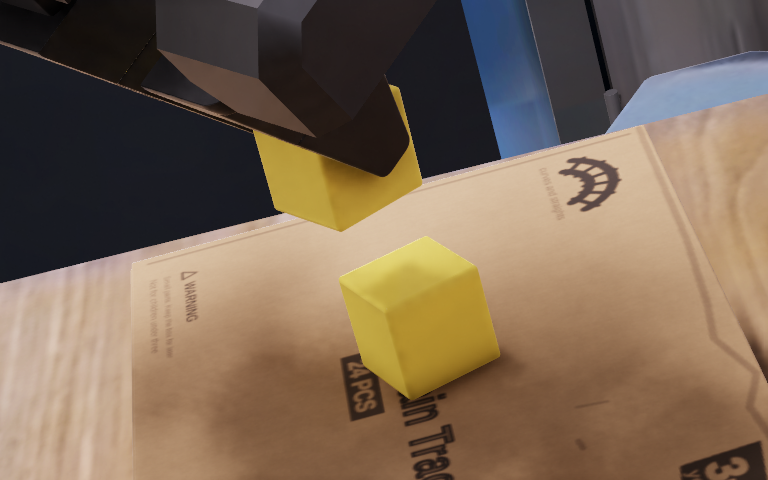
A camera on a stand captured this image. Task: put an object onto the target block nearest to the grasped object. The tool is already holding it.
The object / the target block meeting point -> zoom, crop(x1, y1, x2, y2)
crop(180, 80, 540, 440)
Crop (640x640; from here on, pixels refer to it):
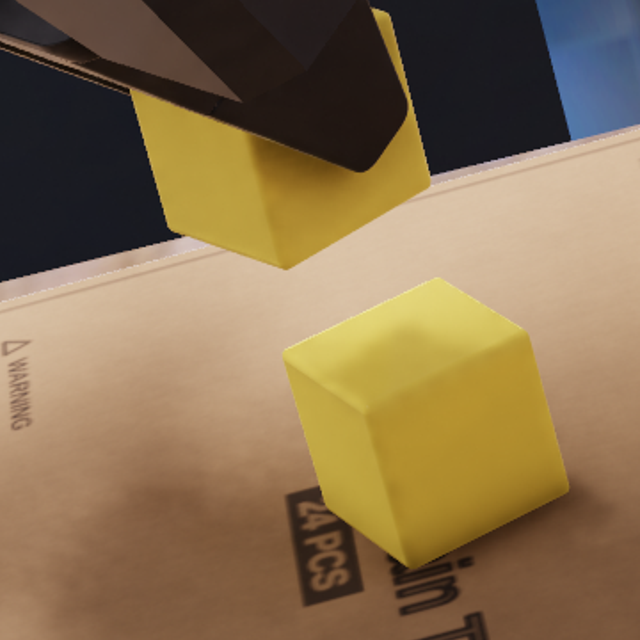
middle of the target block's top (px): [402, 339]
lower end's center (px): [300, 210]
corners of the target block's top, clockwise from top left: [276, 349], [439, 272], [531, 329], [364, 410]
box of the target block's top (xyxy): [276, 272, 531, 410]
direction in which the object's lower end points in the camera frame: [0.23, 0.87, 0.44]
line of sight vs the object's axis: 65.3°
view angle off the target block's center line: 63.4°
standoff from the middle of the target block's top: 24.5 mm
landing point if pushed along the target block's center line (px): [347, 373]
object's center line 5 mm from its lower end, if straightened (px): [291, 176]
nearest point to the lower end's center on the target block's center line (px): [357, 177]
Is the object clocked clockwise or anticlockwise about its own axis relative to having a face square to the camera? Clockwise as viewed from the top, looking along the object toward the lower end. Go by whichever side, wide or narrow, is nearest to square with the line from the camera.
anticlockwise
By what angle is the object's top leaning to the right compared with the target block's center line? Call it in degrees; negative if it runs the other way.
1.0
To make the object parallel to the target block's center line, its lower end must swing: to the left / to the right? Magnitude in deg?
right, 1.0°
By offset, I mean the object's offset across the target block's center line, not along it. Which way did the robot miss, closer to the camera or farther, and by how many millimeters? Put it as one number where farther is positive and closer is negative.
-5.0 mm
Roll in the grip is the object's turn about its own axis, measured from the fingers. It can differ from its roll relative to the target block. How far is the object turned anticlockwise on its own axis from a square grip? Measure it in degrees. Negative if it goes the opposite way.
0.7
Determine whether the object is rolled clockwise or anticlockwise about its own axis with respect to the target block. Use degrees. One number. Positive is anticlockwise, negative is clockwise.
11.7
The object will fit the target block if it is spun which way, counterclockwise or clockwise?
clockwise
